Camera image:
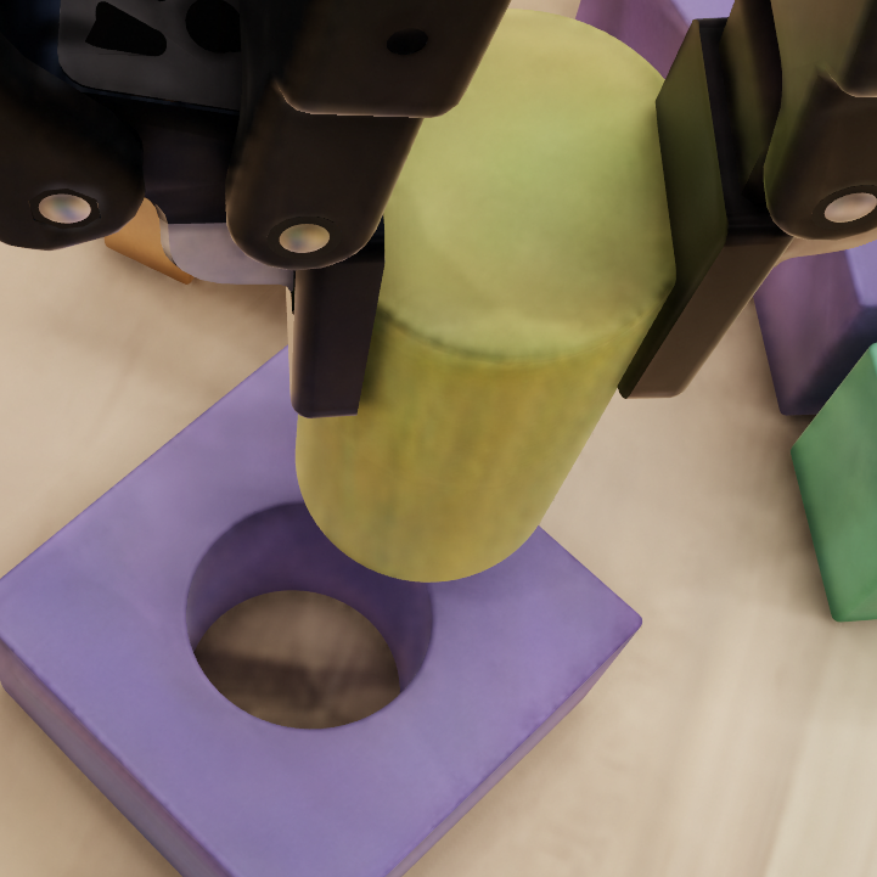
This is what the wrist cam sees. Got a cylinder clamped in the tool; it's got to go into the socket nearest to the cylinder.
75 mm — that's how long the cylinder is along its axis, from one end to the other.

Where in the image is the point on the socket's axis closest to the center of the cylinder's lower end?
(322, 547)
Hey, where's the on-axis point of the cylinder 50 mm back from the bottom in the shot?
(474, 300)
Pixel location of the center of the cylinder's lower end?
(425, 458)
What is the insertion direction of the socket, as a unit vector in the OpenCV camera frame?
[-0.05, 0.36, 0.93]
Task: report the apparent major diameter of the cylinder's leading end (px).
262 px
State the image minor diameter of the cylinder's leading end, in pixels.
244 px
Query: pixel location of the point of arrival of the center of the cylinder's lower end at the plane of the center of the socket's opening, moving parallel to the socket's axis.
(404, 528)
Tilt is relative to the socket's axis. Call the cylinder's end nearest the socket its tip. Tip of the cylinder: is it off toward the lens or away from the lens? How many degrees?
Away from the lens, 8°
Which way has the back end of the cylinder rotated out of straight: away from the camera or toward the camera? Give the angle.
Toward the camera, 8°
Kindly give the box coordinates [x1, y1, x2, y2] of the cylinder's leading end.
[296, 338, 555, 583]
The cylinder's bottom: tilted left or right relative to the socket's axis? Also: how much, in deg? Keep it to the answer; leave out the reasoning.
0°
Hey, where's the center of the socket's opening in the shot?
(310, 611)
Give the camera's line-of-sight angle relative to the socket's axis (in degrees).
23°
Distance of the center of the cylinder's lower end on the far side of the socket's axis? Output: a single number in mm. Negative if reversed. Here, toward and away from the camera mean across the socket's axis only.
18.1
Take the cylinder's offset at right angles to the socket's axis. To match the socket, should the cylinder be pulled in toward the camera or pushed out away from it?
Pulled in
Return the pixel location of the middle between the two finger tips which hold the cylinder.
(479, 327)
